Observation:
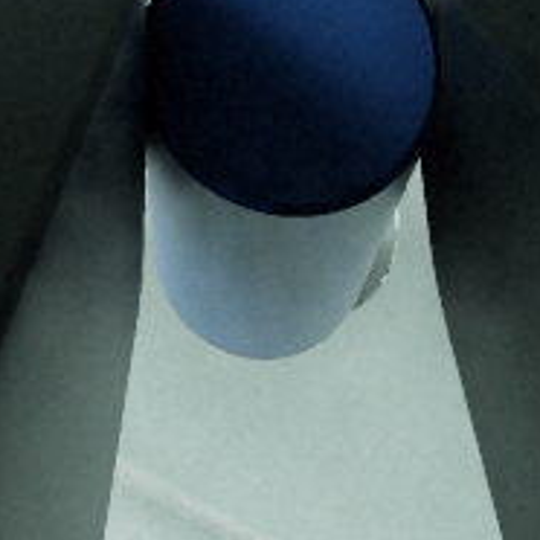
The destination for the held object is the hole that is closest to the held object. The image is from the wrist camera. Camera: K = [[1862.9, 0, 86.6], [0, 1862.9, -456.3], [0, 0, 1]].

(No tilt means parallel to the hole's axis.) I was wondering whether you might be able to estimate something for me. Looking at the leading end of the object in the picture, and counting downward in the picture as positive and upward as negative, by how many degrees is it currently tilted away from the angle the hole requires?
+3.1°

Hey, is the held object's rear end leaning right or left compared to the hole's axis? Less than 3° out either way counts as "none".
Right

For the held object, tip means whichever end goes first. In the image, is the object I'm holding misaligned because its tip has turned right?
No

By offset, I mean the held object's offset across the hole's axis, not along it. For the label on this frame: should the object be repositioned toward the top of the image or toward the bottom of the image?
Top

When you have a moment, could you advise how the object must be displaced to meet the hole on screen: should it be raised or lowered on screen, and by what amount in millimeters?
Raised, 5 mm

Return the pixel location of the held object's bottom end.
(259, 246)

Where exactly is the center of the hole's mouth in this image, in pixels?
(299, 219)

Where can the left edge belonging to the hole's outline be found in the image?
(202, 221)

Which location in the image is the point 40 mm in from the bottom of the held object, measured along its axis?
(282, 102)

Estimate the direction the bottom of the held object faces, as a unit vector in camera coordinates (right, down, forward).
[0.05, 0.52, 0.85]

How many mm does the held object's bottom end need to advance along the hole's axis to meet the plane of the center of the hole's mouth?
Can't tell exactly from nearly end-on: probably 15 to 33 mm. A look from the side would settle it.

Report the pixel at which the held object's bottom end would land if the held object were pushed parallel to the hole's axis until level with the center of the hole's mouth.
(280, 286)

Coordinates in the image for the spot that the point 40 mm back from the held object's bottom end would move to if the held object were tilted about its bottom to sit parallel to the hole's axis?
(207, 143)

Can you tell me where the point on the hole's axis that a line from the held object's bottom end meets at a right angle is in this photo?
(282, 168)
